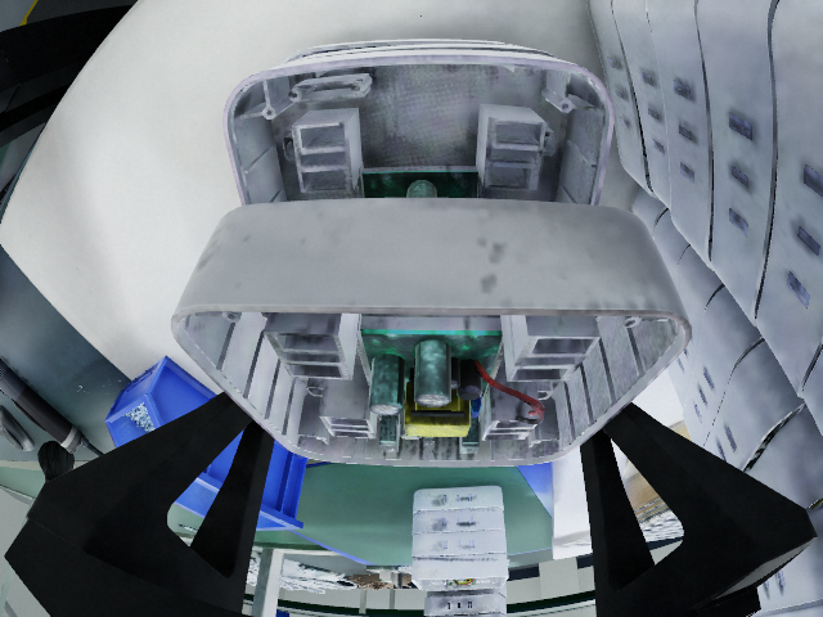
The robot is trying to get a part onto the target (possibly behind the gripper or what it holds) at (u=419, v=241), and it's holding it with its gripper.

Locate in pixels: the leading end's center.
(430, 337)
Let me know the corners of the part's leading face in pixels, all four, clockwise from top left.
(195, 207), (668, 210), (551, 402), (307, 398)
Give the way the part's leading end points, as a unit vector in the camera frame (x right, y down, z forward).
[0.04, -0.81, 0.58]
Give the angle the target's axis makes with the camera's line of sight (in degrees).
32°
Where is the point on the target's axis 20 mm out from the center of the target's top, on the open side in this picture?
(418, 289)
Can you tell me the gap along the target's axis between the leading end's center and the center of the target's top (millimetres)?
14.6 mm
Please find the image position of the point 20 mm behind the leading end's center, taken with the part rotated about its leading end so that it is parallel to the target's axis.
(431, 399)
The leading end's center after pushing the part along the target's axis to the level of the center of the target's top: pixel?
(430, 302)
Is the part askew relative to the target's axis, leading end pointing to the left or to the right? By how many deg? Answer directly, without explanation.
0°
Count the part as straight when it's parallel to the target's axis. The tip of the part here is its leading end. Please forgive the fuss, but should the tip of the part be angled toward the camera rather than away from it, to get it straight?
No
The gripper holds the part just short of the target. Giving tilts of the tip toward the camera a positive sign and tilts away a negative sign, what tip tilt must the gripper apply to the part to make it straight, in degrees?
-13°
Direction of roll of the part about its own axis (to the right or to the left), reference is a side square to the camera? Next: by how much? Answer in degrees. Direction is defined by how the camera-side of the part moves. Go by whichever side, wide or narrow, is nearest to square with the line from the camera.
0°
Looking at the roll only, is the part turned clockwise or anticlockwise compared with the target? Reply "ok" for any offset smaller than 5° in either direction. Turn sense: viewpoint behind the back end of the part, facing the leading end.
ok
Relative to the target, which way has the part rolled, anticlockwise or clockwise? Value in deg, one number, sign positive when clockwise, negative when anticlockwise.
1
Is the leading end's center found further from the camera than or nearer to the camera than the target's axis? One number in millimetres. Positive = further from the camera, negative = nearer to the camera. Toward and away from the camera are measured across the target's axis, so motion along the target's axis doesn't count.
20.8
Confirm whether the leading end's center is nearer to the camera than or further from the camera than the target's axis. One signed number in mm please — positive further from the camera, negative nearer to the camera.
20.8
